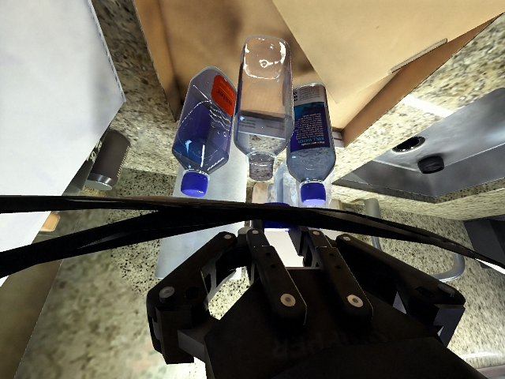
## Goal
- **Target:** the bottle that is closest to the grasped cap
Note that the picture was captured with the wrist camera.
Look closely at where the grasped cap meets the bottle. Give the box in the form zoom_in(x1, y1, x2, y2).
zoom_in(210, 150, 310, 250)
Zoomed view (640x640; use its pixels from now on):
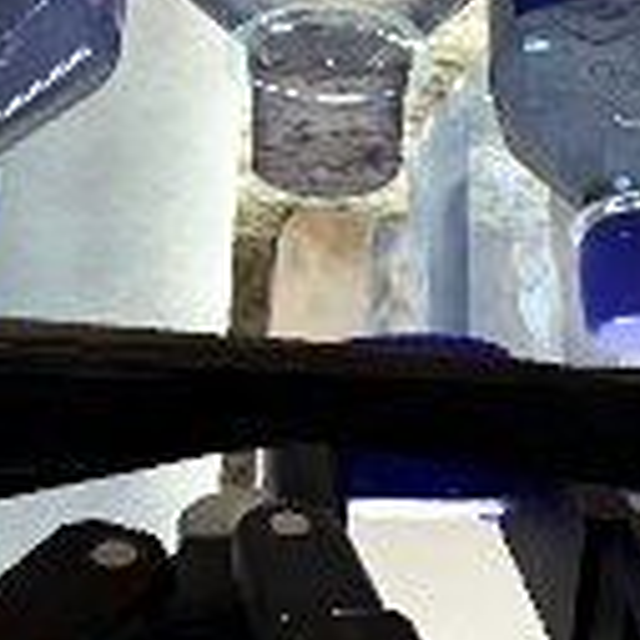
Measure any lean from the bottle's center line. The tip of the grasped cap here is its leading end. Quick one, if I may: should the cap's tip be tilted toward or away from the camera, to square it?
Away
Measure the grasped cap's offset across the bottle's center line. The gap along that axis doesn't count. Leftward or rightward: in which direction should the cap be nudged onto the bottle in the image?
Leftward
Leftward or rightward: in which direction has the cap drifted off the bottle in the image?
Rightward
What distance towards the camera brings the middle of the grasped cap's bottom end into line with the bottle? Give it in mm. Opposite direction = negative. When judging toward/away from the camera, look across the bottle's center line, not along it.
1
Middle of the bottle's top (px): (325, 168)
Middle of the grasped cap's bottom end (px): (411, 355)
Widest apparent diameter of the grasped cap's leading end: 203 px
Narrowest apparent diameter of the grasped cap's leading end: 41 px
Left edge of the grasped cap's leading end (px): (310, 355)
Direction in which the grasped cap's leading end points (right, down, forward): [0.02, -0.96, 0.29]
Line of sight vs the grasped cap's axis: 78 degrees
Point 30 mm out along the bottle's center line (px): (319, 354)
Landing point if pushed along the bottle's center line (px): (411, 172)
